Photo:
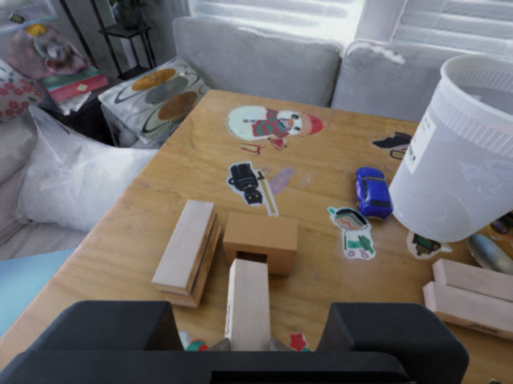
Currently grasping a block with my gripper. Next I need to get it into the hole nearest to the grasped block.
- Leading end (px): [248, 265]
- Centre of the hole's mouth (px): [251, 257]
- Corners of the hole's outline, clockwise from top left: [235, 250], [267, 254], [266, 263], [235, 259]
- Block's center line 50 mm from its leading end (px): [247, 342]
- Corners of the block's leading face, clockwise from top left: [235, 257], [267, 263], [261, 273], [229, 267]
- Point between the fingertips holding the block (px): [247, 344]
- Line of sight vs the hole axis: 64.2°
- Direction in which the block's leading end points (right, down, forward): [-0.01, -0.69, 0.72]
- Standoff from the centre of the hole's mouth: 14 mm
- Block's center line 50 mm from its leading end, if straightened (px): [236, 343]
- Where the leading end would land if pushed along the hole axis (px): [251, 248]
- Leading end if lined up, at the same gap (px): [248, 273]
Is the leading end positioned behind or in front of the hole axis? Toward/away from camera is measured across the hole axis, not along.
In front
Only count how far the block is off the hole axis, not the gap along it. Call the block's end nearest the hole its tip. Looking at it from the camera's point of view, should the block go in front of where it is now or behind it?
behind
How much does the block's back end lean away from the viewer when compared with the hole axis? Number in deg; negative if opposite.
-6.1
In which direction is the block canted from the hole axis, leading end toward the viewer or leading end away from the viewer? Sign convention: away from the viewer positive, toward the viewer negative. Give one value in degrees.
+6.1
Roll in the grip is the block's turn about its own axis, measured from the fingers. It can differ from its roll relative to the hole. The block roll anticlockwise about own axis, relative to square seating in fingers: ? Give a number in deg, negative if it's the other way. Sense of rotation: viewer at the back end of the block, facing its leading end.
-17.6
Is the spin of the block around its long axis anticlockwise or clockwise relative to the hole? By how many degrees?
Clockwise, 17.6°
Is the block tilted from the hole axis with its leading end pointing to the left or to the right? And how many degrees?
Left, 7.2°
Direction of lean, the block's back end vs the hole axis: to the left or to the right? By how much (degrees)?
Right, 7.2°
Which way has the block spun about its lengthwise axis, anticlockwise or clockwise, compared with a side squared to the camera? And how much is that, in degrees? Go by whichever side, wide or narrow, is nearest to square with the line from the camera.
Clockwise, 17.3°
